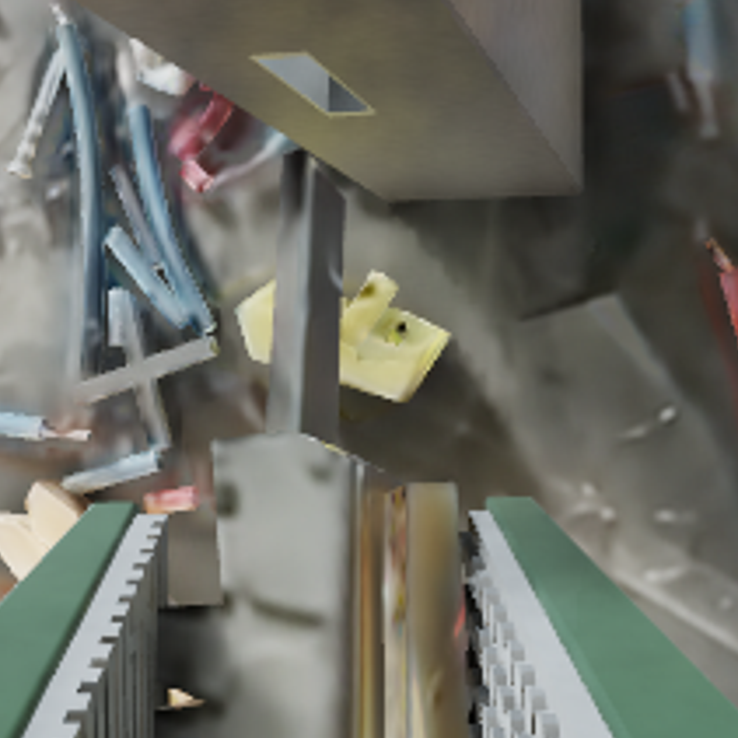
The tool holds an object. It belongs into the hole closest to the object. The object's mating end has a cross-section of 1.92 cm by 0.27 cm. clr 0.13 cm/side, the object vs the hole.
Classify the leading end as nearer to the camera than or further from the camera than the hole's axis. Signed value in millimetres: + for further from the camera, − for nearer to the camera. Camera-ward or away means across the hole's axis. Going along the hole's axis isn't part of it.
+5.1

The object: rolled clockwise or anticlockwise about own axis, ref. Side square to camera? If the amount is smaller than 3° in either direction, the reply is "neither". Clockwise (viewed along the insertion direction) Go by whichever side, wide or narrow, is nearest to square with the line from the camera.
Anticlockwise

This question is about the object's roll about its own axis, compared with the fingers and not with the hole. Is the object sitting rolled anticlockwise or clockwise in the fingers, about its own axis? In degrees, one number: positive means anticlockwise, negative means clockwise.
+15.1

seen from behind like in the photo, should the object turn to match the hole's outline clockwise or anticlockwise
anticlockwise

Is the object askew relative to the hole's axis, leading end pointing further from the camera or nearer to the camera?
Further

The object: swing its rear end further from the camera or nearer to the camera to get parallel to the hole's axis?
Further
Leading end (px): (316, 175)
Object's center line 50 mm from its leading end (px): (304, 644)
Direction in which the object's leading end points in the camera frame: [0.02, -0.97, 0.26]

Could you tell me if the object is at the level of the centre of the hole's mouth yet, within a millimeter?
No
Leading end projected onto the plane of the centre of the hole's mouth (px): (318, 99)
